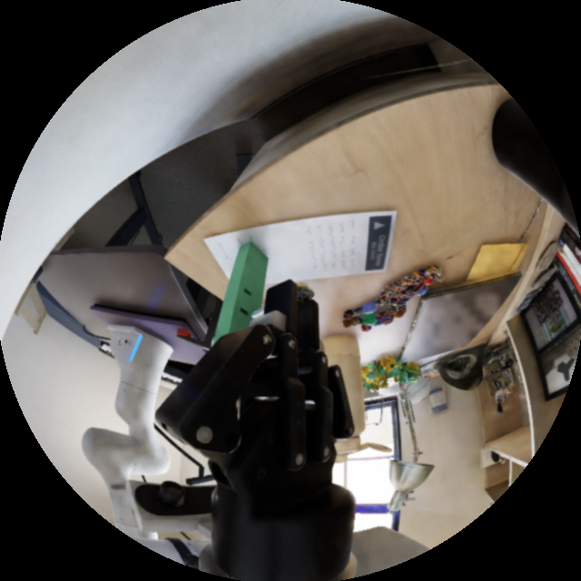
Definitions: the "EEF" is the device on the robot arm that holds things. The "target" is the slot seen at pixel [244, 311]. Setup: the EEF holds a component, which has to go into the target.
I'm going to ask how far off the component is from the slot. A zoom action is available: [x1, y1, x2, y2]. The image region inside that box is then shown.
[210, 260, 310, 360]
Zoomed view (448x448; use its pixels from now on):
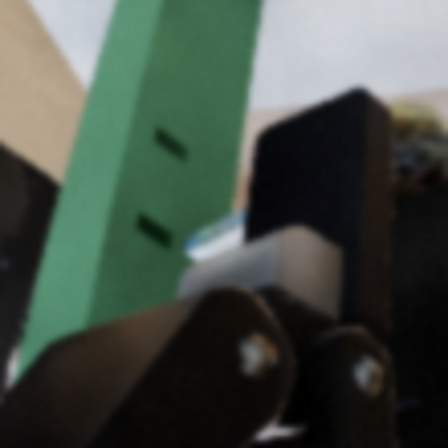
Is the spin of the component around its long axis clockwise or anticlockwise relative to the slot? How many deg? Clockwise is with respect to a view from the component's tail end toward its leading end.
Hard to tell from this view: probably between 13° clockwise and 20° anticlockwise. A closer look or another angle would help.
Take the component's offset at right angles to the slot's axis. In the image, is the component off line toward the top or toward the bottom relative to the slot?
Toward the bottom
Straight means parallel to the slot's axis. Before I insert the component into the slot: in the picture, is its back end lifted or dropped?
Lifted
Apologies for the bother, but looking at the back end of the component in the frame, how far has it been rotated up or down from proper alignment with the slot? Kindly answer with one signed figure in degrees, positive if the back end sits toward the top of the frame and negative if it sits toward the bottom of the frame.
+6°
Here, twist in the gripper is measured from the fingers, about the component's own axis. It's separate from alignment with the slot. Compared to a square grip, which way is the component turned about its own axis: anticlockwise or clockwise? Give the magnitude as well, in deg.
Can't tell exactly from this view: probably between 19° clockwise and 14° anticlockwise. I'd look again from closer, or from another side.
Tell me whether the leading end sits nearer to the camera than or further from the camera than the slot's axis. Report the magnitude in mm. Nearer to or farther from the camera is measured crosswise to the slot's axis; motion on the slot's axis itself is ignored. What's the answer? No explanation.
5 mm nearer
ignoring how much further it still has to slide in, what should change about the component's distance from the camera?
make it farther
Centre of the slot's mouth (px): (154,231)
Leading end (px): (201,253)
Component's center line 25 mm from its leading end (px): (307,199)
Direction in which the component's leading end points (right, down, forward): [-0.80, 0.42, 0.43]
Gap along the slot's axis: 13 mm
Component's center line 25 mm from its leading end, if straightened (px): (312,215)
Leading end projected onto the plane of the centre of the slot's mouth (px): (149,270)
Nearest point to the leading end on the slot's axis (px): (204,212)
